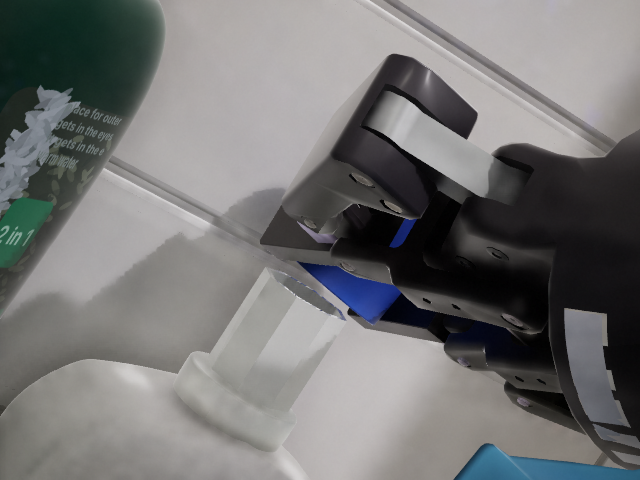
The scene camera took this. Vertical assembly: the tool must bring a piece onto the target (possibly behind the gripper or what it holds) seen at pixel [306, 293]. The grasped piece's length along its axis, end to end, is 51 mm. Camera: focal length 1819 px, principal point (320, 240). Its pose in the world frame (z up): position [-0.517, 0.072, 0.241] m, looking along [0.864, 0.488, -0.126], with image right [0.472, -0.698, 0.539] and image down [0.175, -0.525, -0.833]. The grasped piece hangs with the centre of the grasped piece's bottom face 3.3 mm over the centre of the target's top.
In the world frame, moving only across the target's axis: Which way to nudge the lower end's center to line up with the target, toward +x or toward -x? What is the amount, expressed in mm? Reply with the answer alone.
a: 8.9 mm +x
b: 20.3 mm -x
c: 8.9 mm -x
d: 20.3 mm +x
c
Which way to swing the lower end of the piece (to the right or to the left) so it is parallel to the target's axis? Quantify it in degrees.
Right, 7°
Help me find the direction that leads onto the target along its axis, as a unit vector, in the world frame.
[0.00, 0.00, -1.00]
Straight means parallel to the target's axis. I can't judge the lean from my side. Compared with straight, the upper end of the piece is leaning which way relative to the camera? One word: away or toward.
away
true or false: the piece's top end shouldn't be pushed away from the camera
true
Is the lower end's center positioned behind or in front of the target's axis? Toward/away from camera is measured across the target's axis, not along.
Behind
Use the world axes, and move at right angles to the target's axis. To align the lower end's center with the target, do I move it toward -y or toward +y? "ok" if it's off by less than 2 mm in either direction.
ok
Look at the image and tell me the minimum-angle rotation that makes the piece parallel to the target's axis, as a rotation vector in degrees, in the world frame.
[-3, -9, 0]
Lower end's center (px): (329, 288)
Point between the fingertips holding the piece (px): (331, 253)
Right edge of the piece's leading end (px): (374, 326)
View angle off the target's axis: 81°
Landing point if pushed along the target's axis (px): (322, 298)
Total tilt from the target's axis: 10°
